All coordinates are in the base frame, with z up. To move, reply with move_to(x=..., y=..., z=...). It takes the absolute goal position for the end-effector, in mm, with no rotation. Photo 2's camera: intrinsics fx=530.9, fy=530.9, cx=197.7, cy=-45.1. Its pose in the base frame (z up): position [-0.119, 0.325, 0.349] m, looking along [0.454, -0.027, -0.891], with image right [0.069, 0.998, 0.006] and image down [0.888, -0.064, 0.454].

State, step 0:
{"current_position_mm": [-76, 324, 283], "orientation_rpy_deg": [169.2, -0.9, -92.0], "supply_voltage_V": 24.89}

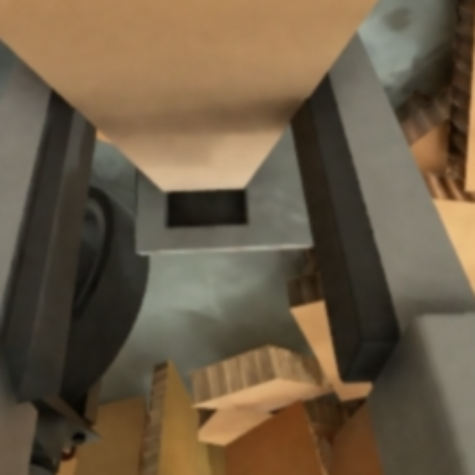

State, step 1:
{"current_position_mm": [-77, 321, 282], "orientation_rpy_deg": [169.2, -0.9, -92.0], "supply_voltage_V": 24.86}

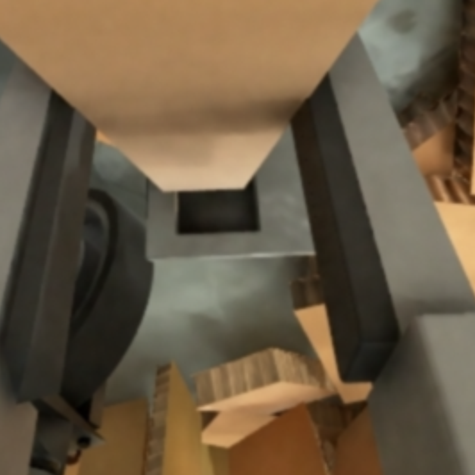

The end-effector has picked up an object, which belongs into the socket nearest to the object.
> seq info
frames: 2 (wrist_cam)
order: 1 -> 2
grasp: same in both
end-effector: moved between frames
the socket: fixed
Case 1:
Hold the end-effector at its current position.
move_to(x=-77, y=321, z=282)
